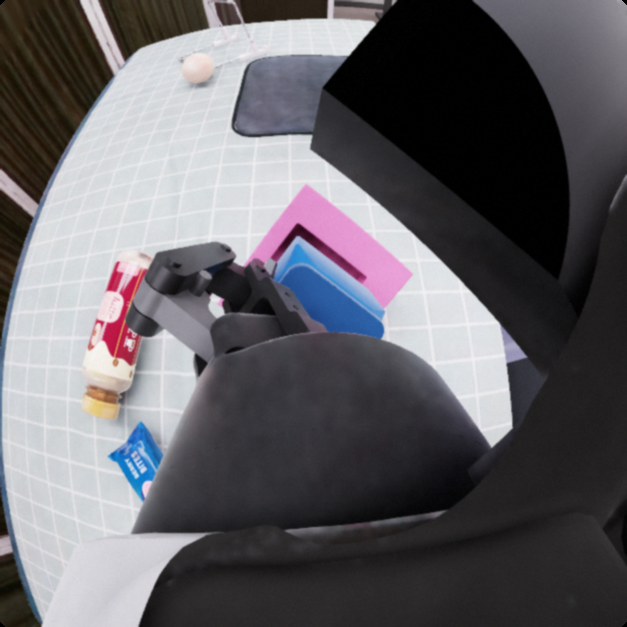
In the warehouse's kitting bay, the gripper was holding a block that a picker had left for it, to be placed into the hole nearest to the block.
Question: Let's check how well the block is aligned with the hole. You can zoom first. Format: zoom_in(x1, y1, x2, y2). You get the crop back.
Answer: zoom_in(210, 160, 410, 360)
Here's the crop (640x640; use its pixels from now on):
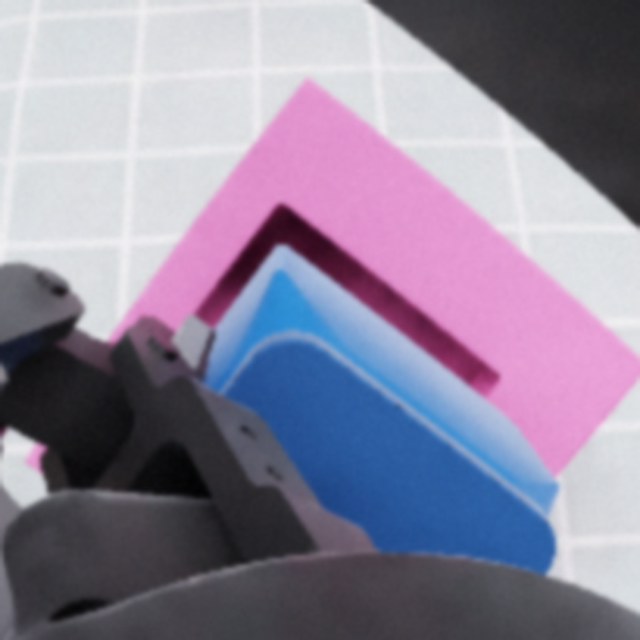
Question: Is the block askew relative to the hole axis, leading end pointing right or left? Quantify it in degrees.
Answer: Right, 1 degree
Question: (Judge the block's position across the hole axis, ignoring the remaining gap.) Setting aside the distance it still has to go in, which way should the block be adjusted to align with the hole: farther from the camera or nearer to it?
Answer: Nearer
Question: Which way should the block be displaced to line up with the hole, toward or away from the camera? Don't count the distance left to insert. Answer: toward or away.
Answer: toward
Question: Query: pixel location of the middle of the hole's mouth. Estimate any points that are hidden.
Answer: (306, 402)
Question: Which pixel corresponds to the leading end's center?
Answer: (309, 450)
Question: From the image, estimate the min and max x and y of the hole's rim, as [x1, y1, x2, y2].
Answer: [108, 200, 502, 582]
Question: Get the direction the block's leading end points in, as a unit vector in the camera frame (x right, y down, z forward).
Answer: [-0.04, -0.36, 0.93]
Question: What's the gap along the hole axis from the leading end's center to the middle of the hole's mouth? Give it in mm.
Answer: Unclear from this far: roughly 18 to 41 mm. A closer look would help.
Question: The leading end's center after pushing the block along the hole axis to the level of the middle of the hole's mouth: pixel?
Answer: (304, 419)
